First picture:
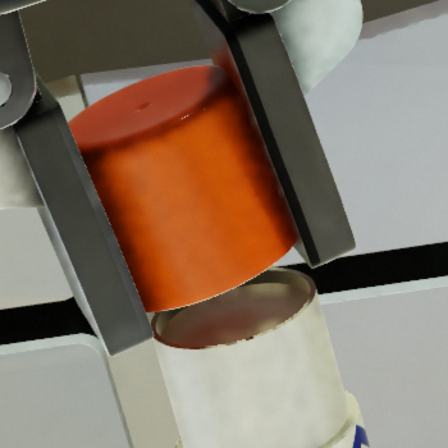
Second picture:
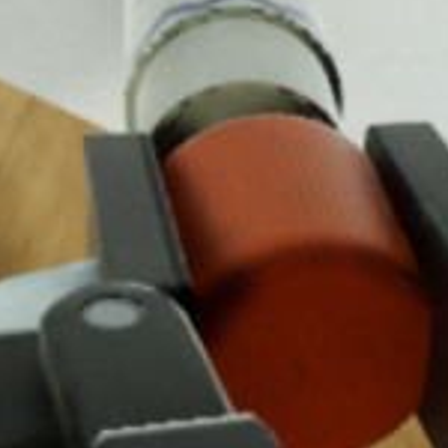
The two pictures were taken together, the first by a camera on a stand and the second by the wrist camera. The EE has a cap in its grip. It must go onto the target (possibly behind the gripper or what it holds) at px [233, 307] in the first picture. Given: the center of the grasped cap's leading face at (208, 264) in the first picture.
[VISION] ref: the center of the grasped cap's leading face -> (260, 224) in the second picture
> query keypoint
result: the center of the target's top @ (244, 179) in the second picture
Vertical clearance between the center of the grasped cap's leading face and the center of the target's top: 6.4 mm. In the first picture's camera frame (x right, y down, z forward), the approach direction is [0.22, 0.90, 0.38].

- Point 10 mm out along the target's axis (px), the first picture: (215, 243)
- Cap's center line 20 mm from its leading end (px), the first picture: (154, 135)
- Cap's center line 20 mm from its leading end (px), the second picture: (297, 337)
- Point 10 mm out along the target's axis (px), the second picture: (250, 221)
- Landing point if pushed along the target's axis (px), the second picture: (255, 197)
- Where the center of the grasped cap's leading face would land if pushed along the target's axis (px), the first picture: (220, 305)
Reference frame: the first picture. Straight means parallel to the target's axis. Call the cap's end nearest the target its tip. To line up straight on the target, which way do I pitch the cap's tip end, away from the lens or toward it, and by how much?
Away from the lens, 4.3°
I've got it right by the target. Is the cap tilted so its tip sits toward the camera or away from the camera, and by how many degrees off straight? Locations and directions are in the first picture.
Tip toward the camera, 4.3°
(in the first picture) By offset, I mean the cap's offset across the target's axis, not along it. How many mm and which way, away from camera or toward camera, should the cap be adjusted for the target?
2.0 mm toward the camera.
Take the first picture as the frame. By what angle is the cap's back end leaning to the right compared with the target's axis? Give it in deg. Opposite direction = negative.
-6.6
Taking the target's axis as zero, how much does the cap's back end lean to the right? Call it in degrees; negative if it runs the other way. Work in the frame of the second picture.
5.0
